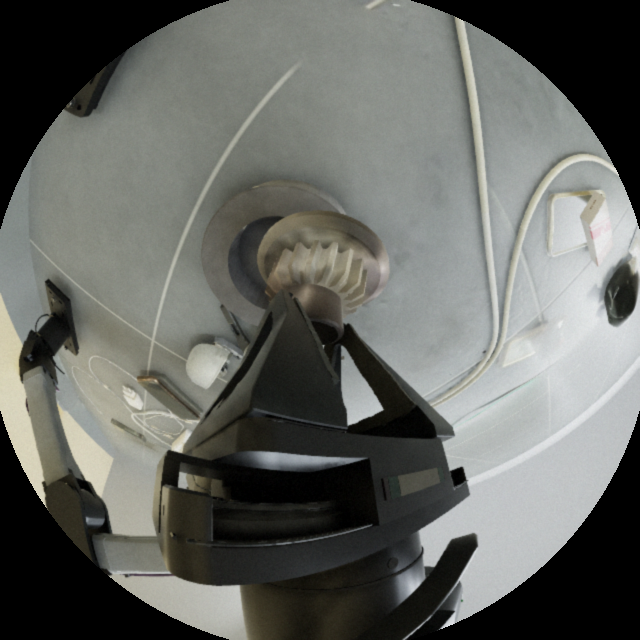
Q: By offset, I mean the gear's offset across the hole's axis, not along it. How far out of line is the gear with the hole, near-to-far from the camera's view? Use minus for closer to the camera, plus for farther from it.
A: -27.4 mm

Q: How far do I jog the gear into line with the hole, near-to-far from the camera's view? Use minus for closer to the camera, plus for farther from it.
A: +27.4 mm

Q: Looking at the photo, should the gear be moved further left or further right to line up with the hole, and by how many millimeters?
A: Further left, 30.2 mm

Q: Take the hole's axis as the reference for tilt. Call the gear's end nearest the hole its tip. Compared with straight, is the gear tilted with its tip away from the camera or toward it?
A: It's tilted with its tip toward the camera.

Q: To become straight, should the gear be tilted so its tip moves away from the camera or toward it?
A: It should be tilted so its tip moves away from the camera.
